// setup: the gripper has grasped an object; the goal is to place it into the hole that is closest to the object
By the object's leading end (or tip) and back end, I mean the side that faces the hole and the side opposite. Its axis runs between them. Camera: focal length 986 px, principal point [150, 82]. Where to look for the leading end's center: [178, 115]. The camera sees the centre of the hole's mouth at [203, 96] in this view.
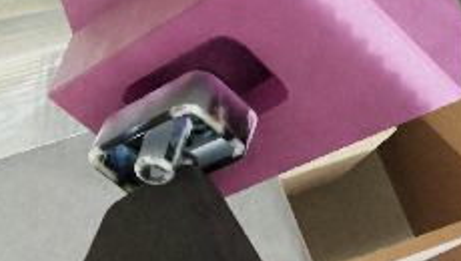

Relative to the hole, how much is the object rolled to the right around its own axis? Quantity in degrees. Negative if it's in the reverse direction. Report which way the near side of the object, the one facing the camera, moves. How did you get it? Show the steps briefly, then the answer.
Across its leading end, its midline runs from [146, 88] to [210, 141]
Matched to the hole, that would run from [145, 89] to [210, 140]
So it's rolled about 1° to the right
Answer: 1

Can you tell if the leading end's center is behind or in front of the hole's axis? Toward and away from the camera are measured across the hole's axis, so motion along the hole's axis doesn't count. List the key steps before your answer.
Leading end at [178, 115], hole at [203, 96]
Gap along the axis ≈ 1.9 mm
Pushed straight in, it lands at [182, 103]
Its miss has a component of 13.5 px away from the viewer
Scale that way ≈ 5.38 px/mm
Offset = 13.5 / 5.38 = 2.5 mm
Answer: behind

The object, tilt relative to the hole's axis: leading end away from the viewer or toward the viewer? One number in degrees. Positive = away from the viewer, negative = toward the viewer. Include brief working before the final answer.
Leading end at [178, 115]
10 mm back along its center line: [161, 180]
If it were straight, that would be at [159, 179]
The difference has a component of 0.4 px away from the viewer
At about 5.13 px/mm, that's 0.4 / 5.13 = 0.1 mm
Its back end leans asin(0.1 / 10) = 1° that way, so its leading end points toward the viewer
Answer: -1

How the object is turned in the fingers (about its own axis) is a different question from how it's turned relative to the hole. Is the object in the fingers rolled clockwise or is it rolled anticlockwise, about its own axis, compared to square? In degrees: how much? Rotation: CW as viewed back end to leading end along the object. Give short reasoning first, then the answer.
Across its leading end, its midline runs from [146, 88] to [210, 141]
Square in the fingers, that would run from [146, 88] to [209, 141]
So it's rolled about 0°
Answer: 0 degrees

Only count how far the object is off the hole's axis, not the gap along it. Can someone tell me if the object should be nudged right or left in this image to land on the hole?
It should be nudged right.

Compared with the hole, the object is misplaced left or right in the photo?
Left
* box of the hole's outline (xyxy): [111, 29, 301, 153]
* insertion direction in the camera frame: [0.24, -0.71, 0.66]
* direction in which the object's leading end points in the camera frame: [0.22, -0.73, 0.65]
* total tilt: 1 degree
